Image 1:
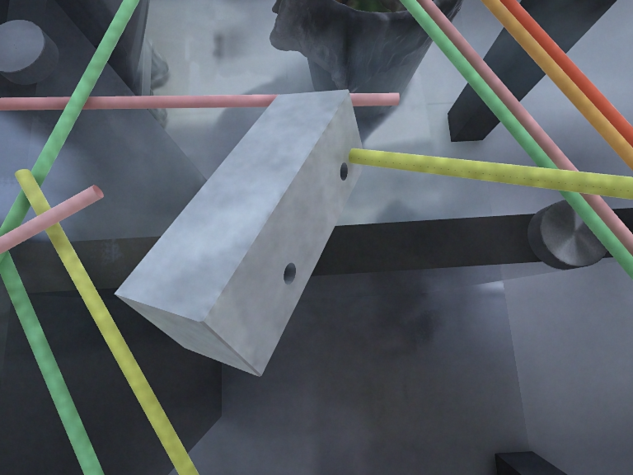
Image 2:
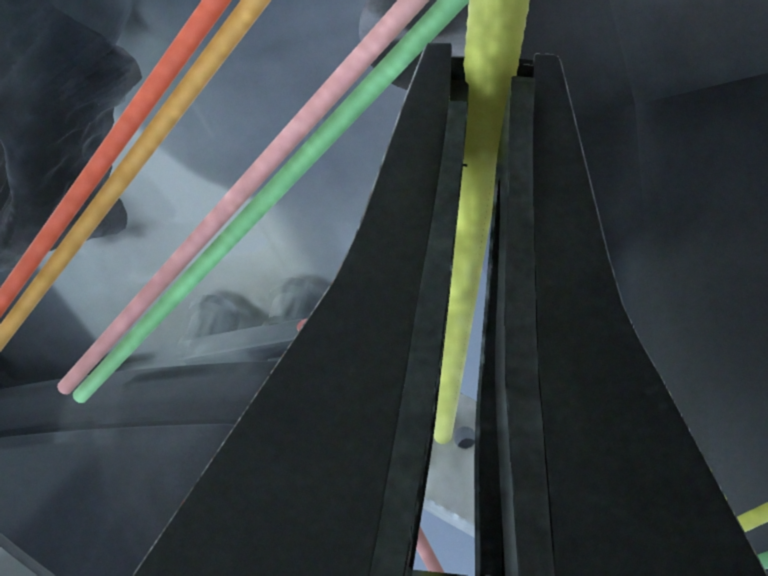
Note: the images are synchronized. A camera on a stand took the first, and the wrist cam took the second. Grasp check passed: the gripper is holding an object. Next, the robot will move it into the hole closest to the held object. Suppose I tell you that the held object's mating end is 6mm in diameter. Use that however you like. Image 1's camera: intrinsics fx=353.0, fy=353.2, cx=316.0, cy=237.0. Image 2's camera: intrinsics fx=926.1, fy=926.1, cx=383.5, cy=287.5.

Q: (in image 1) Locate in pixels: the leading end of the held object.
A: (352, 155)
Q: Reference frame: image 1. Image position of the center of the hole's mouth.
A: (343, 171)
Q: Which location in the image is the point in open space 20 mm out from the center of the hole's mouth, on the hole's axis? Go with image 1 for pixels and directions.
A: (392, 173)
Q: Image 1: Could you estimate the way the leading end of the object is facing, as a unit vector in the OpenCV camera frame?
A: [-0.83, -0.22, 0.51]
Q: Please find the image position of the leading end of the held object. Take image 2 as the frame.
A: (442, 434)
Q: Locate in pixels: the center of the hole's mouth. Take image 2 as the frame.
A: (464, 437)
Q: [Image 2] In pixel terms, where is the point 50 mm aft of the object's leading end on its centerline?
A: (447, 398)
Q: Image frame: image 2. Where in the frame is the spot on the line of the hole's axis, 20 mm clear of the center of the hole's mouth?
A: (460, 421)
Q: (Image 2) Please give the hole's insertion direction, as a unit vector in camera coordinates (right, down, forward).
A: [0.14, 0.38, 0.91]
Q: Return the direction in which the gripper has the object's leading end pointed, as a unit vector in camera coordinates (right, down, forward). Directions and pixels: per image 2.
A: [0.03, 0.34, 0.94]
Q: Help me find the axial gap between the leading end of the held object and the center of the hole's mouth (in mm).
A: 1.9 mm
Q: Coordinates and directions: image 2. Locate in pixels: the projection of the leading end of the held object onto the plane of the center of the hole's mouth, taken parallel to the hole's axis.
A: (443, 436)
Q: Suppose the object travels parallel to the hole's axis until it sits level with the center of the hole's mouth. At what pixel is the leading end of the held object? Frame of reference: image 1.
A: (347, 155)
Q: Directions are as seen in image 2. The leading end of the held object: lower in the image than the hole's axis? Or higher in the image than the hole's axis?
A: Higher
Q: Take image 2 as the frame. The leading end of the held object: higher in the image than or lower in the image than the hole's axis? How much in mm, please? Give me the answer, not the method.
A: Higher, 0.7 mm
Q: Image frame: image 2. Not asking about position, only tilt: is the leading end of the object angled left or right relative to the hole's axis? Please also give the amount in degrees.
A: Left, 6.1°
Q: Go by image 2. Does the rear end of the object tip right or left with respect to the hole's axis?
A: Right
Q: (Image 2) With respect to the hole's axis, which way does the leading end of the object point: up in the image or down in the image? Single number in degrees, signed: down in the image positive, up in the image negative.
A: -2.6
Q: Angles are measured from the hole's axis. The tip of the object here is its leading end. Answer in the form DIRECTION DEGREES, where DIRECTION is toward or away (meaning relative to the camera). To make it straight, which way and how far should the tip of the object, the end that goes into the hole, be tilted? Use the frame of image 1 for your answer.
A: toward 4.5
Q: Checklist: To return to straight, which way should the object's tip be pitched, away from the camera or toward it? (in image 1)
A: The tip should be pitched 4.5° toward the camera.
